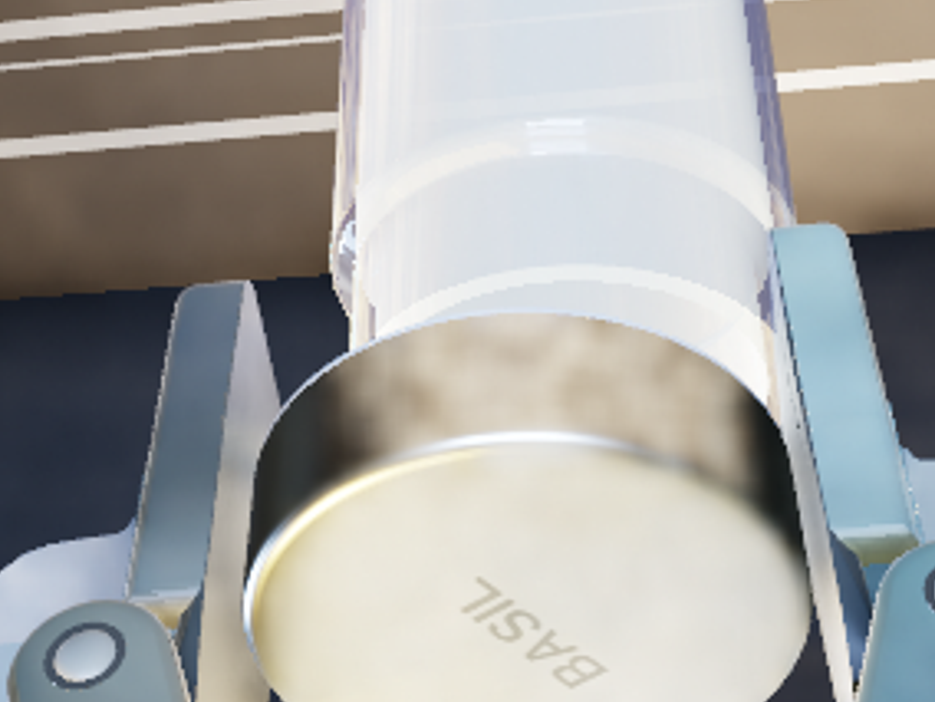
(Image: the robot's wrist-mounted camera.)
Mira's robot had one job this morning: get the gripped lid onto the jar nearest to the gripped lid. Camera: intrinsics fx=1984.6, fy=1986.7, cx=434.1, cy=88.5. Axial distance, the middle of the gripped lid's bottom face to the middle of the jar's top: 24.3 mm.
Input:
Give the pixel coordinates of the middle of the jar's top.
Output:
(565, 286)
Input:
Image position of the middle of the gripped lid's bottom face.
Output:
(521, 493)
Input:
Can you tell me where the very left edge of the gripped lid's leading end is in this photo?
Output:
(255, 502)
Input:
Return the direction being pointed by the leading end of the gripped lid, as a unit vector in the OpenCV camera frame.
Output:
[0.01, -0.63, 0.78]
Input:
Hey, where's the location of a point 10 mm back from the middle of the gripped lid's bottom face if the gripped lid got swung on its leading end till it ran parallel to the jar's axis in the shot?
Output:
(524, 603)
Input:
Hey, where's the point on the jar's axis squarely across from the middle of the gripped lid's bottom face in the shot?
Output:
(575, 519)
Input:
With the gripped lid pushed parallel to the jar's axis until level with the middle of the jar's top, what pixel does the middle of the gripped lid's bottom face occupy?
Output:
(516, 259)
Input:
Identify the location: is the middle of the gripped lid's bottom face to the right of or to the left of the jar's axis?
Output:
left
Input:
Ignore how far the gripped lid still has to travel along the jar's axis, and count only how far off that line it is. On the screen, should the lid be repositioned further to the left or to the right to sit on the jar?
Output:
It should be repositioned further to the right.
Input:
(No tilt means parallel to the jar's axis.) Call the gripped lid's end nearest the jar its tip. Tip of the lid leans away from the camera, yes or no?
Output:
Yes
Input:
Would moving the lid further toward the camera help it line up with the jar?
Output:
No
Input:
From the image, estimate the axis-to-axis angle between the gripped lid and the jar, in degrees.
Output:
9
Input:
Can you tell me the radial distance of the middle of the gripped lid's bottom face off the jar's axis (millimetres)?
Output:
6.3
